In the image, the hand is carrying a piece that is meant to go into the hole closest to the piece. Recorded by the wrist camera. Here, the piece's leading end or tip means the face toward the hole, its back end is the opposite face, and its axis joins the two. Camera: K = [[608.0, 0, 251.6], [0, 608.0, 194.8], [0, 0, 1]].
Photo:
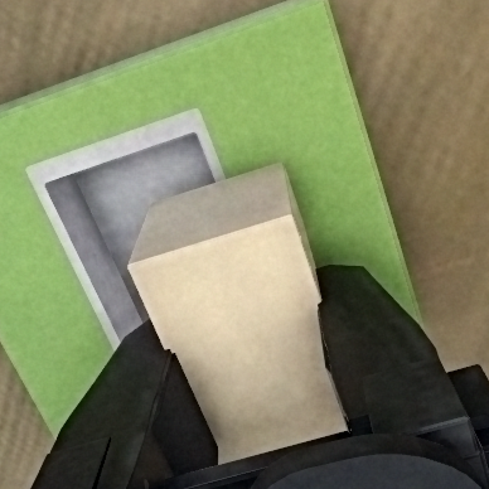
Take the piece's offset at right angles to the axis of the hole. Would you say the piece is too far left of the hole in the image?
No
